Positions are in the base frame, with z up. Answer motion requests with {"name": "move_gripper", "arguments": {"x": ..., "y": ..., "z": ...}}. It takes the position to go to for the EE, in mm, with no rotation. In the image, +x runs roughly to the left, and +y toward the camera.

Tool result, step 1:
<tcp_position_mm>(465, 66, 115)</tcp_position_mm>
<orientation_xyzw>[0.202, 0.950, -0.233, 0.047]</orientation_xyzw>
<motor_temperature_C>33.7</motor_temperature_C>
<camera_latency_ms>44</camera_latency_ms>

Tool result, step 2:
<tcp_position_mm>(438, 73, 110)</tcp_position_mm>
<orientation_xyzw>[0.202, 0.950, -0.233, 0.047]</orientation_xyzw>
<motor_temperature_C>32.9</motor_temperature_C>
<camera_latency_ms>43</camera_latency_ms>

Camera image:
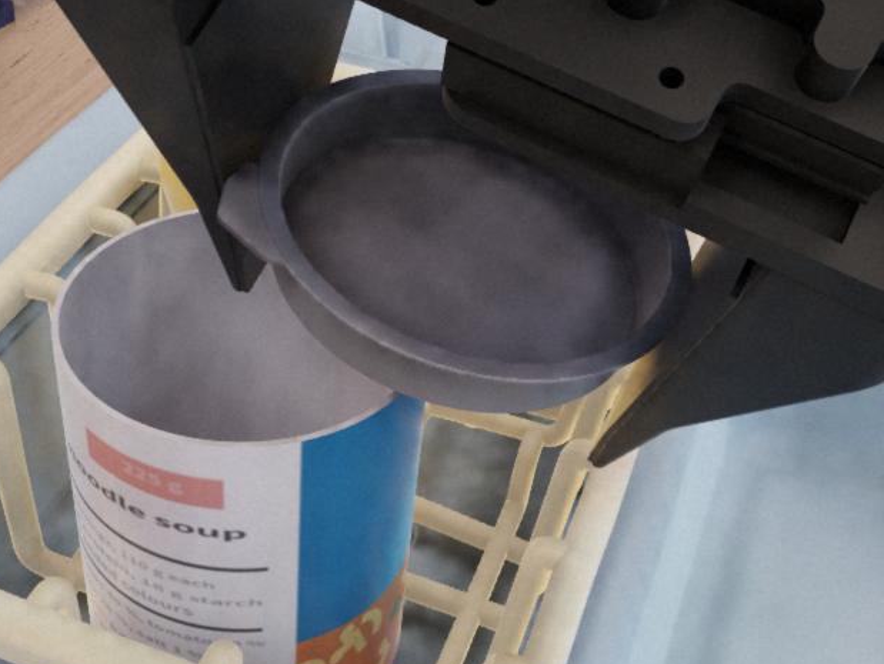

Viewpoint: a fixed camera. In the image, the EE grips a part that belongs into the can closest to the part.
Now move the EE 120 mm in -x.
{"name": "move_gripper", "arguments": {"x": 318, "y": 73, "z": 110}}

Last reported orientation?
[0.202, 0.950, -0.233, 0.047]

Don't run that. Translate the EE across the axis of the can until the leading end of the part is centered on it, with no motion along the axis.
{"name": "move_gripper", "arguments": {"x": 471, "y": 71, "z": 110}}
